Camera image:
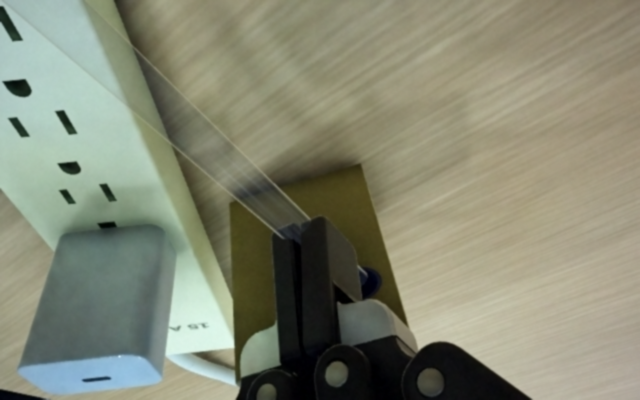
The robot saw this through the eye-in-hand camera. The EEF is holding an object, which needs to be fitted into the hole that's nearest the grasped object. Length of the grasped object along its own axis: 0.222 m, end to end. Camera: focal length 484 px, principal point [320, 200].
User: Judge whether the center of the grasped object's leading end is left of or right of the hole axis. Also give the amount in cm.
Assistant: Left, 0.02 cm
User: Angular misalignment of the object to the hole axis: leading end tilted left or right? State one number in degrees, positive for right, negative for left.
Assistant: +14
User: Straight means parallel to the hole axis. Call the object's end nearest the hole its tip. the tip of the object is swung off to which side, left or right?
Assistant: right
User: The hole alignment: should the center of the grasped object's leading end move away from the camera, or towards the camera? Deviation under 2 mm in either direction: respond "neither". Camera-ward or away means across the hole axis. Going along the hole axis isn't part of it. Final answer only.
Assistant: neither
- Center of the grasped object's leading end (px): [353, 280]
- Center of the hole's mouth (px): [355, 284]
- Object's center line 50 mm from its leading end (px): [265, 200]
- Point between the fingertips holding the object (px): [315, 238]
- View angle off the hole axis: 31°
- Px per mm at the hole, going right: 3.1
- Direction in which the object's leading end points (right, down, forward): [0.48, 0.51, 0.72]
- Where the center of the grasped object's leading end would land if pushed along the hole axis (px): [355, 284]
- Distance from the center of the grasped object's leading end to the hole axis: 0.02 cm
